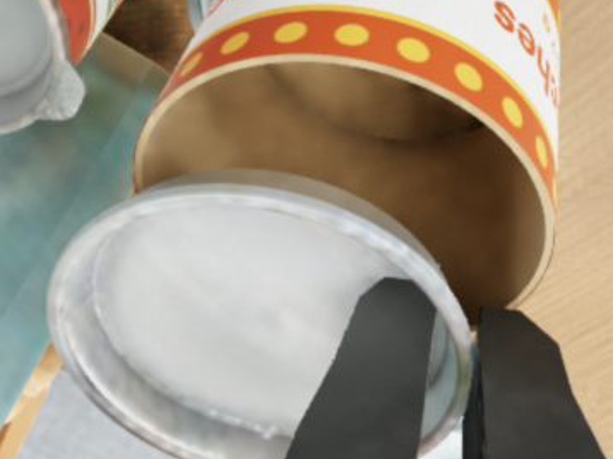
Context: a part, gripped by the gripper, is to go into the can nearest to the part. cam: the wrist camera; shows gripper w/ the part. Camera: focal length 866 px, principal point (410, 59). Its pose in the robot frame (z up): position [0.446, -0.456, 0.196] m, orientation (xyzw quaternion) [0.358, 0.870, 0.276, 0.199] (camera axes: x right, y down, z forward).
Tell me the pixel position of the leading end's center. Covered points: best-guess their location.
(272, 312)
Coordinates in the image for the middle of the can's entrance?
(340, 219)
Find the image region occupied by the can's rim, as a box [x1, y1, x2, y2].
[143, 61, 545, 339]
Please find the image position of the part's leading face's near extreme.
(310, 176)
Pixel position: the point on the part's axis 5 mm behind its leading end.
(265, 336)
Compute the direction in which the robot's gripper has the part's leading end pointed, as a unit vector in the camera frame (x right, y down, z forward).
[0.10, -0.53, 0.84]
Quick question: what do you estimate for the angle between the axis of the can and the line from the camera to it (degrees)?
51 degrees
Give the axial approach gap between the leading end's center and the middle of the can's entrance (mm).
6.4 mm
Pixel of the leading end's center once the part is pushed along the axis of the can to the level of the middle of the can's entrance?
(282, 280)
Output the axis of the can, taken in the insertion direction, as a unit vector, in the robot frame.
[0.00, 0.00, -1.00]
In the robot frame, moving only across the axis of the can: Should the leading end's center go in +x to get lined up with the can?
no
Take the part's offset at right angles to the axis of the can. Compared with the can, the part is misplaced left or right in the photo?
Left
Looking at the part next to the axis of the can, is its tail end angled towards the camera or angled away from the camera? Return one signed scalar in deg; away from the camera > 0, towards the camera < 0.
-7
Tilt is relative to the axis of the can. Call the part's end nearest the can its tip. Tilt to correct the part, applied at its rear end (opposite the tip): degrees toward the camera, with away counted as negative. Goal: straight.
-7°
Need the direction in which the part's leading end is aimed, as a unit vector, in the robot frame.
[0.12, 0.05, -0.99]
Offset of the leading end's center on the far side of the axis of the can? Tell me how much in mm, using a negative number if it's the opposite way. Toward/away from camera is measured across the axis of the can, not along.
19.5
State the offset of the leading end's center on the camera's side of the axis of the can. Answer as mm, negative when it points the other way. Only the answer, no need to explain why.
-19.5
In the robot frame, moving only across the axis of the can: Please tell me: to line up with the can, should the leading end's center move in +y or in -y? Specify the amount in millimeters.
-y, 3.6 mm
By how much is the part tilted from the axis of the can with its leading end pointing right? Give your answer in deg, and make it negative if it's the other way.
-1
